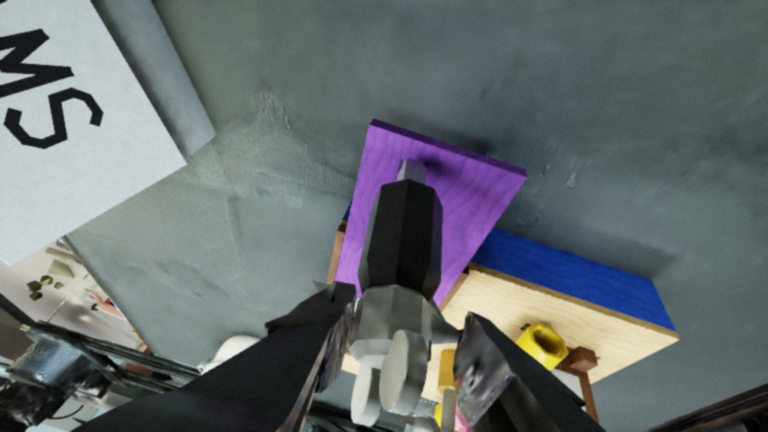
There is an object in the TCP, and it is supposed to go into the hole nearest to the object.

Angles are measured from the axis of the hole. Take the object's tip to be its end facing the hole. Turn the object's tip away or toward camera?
away
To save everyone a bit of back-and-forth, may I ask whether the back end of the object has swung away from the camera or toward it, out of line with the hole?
Away
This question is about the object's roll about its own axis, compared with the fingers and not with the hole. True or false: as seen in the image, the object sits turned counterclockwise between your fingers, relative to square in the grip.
False
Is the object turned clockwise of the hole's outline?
Yes.
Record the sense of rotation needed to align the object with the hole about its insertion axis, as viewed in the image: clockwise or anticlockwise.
anticlockwise
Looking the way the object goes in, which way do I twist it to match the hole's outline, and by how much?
Counterclockwise, 8°
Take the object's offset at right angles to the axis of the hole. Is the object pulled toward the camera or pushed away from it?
pulled
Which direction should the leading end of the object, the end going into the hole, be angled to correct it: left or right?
right
